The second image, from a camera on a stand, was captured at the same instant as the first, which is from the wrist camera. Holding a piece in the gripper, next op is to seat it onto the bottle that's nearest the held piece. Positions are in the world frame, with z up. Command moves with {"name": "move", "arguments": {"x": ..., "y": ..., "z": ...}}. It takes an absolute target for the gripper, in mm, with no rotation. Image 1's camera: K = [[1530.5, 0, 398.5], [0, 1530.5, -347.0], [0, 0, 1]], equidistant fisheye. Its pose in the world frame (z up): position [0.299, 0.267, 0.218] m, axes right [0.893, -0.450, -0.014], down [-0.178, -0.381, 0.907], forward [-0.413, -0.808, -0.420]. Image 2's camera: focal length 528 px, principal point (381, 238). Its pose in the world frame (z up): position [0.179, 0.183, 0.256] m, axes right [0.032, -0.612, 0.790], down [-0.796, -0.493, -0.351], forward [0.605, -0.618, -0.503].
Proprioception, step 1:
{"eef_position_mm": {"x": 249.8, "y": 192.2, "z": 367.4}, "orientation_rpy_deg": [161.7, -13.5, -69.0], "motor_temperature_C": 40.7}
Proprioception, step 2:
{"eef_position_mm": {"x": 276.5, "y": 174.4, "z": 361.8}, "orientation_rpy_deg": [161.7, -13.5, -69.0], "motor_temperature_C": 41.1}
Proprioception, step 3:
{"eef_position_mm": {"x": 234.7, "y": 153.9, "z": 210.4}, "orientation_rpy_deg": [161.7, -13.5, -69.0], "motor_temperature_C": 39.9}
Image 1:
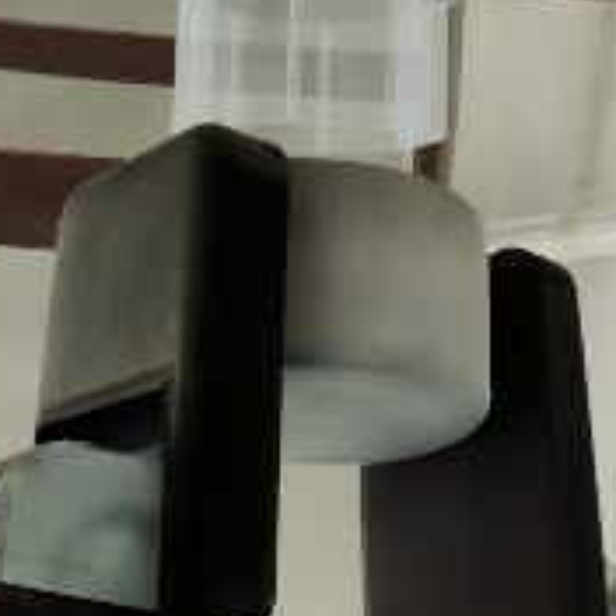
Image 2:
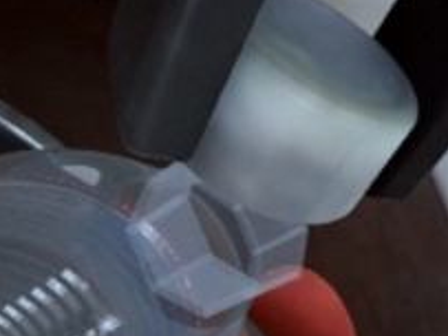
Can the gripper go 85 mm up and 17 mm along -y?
{"name": "move", "arguments": {"x": 234.7, "y": 136.9, "z": 295.4}}

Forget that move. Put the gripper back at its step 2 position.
{"name": "move", "arguments": {"x": 276.5, "y": 174.4, "z": 361.8}}
